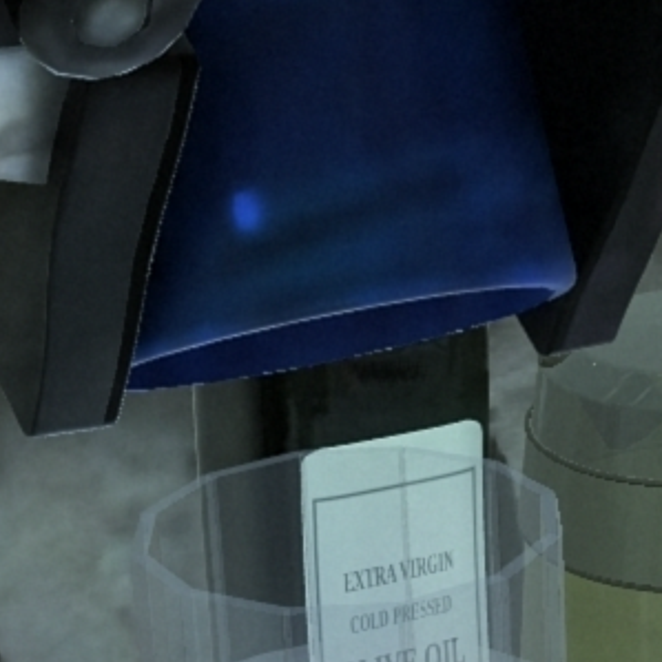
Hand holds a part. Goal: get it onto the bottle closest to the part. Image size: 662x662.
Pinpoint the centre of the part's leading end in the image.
[328, 340]
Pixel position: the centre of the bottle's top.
[347, 523]
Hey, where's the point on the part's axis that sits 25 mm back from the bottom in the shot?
[266, 44]
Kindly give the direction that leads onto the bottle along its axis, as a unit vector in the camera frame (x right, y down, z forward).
[0.03, 0.94, 0.33]
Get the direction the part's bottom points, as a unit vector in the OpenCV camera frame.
[0.21, 0.98, -0.06]
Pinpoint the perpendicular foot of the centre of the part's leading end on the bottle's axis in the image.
[336, 341]
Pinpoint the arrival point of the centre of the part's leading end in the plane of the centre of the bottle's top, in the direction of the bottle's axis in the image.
[339, 523]
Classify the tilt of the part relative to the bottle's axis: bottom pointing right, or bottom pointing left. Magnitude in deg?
Right, 8°
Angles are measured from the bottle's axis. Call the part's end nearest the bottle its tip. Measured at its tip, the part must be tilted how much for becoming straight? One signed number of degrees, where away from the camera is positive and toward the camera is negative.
+24°
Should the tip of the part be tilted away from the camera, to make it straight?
Yes
